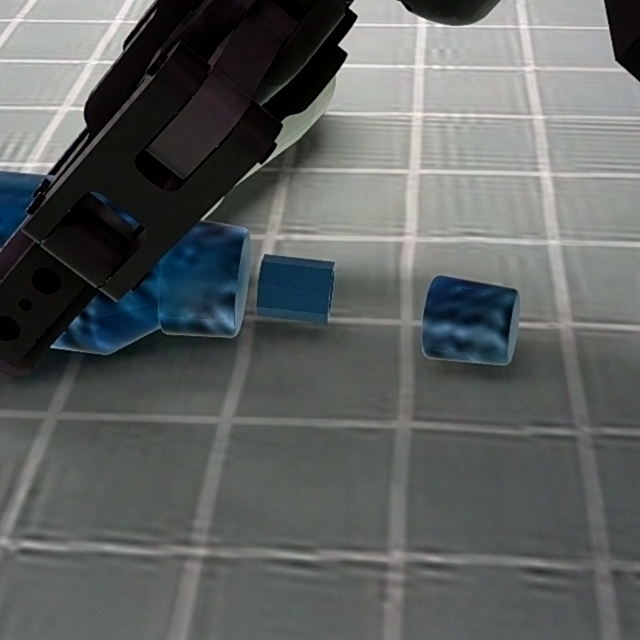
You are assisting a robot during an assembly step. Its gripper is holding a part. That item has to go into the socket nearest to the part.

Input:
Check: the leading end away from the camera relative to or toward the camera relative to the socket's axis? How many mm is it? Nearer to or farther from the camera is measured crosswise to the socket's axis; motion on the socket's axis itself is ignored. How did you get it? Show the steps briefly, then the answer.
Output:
Leading end at (331, 292), socket at (429, 316)
Gap along the axis ≈ 25.4 mm
Pushed straight in, it lands at (437, 306)
Its miss has a component of 6.4 px away from the camera
Scale that way ≈ 0.75 px/mm
Offset = 6.4 / 0.75 = 8.5 mm
Final answer: Away, 8.5 mm
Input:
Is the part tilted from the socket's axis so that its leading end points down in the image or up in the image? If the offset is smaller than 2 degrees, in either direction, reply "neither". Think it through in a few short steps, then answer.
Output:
Leading end at (331, 292)
30 mm back along its center line: (205, 278)
If it were straight, that would be at (211, 277)
The difference has a component of 2.4 px down in the image
At about 4.2 px/mm, that's 2.4 / 4.2 = 0.6 mm
Its back end leans asin(0.6 / 30) = 1° that way, so its leading end points up in the image
Final answer: neither
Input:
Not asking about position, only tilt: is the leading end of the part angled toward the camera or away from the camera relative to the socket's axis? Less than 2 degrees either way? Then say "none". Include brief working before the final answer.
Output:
Leading end at (331, 292)
30 mm back along its center line: (205, 278)
If it were straight, that would be at (211, 277)
The difference has a component of 7.0 px toward the camera
At about 1.3 px/mm, that's 7.0 / 1.3 = 5.4 mm
Its back end leans asin(5.4 / 30) = 10° that way, so its leading end points away from the camera
Final answer: Away
